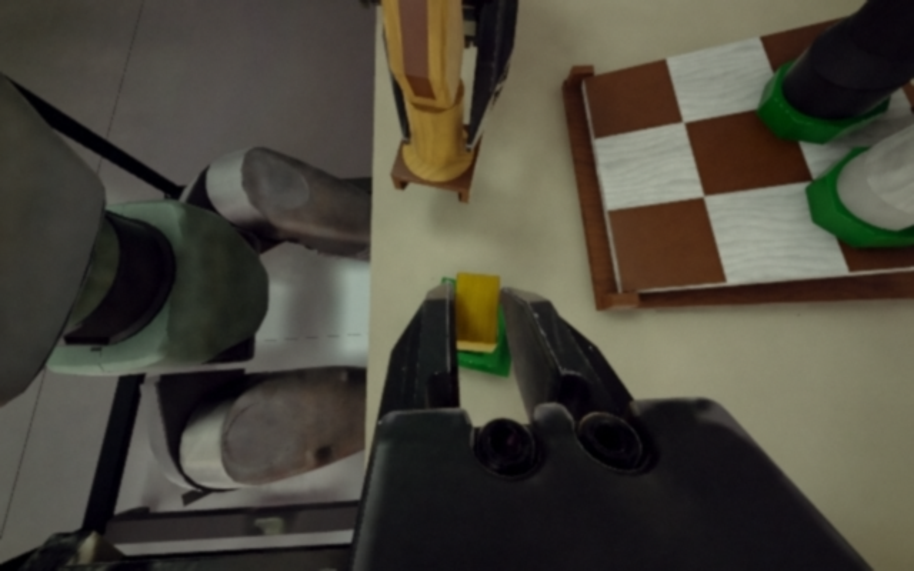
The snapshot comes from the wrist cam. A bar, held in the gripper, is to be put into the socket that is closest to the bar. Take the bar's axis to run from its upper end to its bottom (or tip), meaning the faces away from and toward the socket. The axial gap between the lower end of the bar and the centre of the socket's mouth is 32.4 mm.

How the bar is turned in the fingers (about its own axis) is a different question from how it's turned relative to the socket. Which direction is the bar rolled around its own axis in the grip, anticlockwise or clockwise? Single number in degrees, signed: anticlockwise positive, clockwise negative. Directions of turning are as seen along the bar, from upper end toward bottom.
-8
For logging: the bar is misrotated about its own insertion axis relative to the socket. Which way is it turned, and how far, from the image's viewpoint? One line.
counterclockwise 7 degrees
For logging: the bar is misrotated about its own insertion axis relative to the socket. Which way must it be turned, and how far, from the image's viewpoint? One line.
clockwise 7 degrees
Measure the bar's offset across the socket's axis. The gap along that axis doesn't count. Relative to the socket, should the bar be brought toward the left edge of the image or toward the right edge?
It should be brought toward the right edge.
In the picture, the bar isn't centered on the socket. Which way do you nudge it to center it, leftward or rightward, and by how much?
Rightward, 2 mm
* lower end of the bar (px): (474, 317)
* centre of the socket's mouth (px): (474, 326)
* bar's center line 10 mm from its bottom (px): (475, 310)
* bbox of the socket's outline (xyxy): [450, 296, 496, 358]
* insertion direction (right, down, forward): [0.00, 0.25, 0.97]
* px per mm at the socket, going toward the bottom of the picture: 2.0
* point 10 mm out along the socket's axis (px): (475, 324)
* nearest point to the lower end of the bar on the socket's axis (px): (478, 317)
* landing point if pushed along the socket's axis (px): (470, 327)
